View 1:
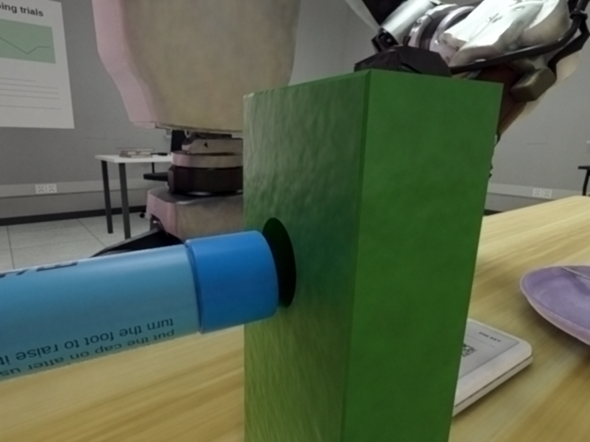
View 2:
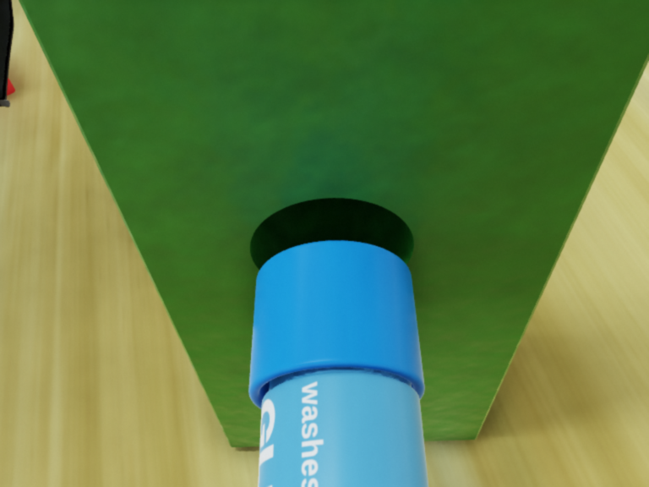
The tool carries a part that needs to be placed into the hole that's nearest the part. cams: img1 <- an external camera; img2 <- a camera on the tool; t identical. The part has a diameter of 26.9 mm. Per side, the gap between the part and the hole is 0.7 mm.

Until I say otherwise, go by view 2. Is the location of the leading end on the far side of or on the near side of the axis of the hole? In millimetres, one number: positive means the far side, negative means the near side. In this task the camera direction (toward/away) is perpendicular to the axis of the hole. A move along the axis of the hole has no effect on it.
2.7
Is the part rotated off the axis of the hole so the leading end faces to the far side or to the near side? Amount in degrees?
Near side, 3°
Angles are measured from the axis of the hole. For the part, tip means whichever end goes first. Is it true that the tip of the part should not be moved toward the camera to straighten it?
Yes
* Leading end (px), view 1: (262, 273)
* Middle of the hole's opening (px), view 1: (276, 262)
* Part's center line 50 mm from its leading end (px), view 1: (71, 311)
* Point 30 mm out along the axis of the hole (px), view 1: (173, 276)
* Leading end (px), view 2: (333, 281)
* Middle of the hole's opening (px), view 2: (331, 250)
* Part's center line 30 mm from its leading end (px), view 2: (338, 460)
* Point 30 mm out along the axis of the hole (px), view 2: (337, 419)
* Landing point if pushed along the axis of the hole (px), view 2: (333, 260)
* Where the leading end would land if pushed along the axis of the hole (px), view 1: (276, 271)
